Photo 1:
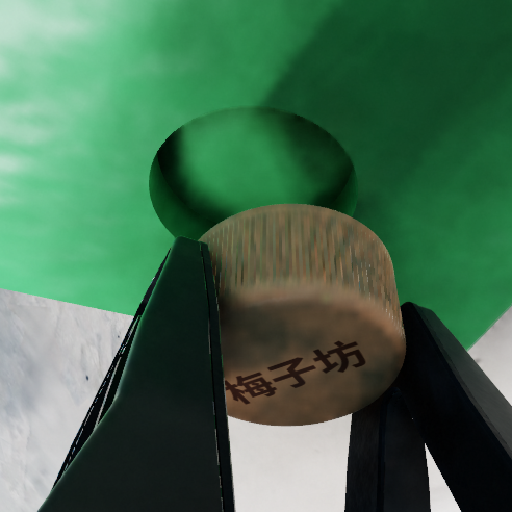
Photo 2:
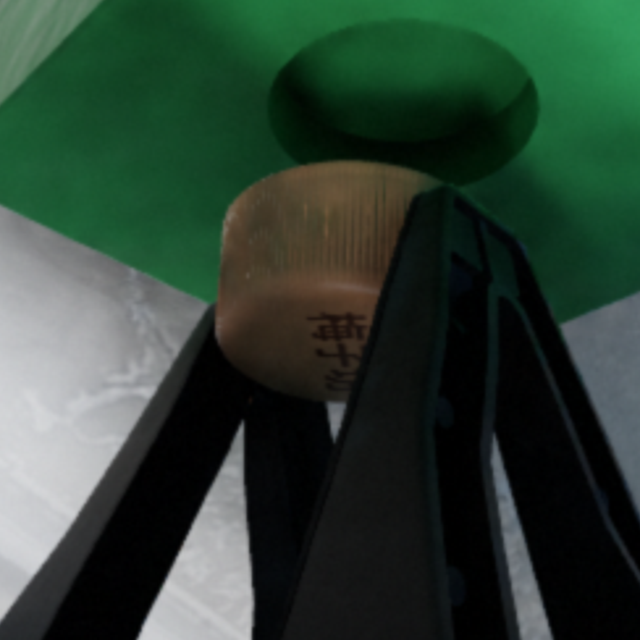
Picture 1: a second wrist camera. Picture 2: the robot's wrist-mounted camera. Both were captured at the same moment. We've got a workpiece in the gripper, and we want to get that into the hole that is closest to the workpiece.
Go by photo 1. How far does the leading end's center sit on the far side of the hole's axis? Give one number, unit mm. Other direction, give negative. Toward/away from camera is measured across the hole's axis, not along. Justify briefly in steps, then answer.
Photo 1: leading end at [289, 283], hole at [254, 196]
Photo 2: leading end at [351, 236], hole at [400, 116]
Let g be the gap along the axis, d the offset away from photo 1's camera, and s the offset to the right in photo 1
s ≈ 5.4 mm
In photo 1 it looks 12.2 mm out along the axis: 0.65 g + 0.76 d - 0.03 s = 12.2
In photo 2 it looks 13.9 mm out along the axis: 0.76 g - 0.28 d + 0.58 s = 13.9
Solving: g = 15.3 mm, d = 3.2 mm
Answer: 3.2
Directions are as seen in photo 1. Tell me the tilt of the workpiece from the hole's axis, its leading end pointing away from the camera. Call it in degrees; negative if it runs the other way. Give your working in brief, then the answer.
If it were straight, the workpiece would be seen about 48° from end-on
It's seen about 47° from end-on
Its rear end leans 48 - 47 = 1° closer to the camera, so its leading end points farther from the camera
Answer: 1
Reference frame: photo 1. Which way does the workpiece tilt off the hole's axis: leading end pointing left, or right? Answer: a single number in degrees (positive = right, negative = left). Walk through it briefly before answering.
Leading end at [289, 283]
10 mm back along its center line: [290, 338]
If it were straight, that would be at [289, 339]
The difference has a component of 1.2 px right
At about 7.51 px/mm, that's 1.2 / 7.51 = 0.2 mm
Its rear end leans asin(0.2 / 10) = 1° that way, so its leading end points left
Answer: -1
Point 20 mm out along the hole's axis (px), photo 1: [250, 293]
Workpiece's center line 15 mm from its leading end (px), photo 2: [348, 351]
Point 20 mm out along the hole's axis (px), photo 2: [396, 255]
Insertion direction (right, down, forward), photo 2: [0.10, -0.84, 0.53]
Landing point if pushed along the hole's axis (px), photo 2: [357, 134]
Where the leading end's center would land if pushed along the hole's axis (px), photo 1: [288, 212]
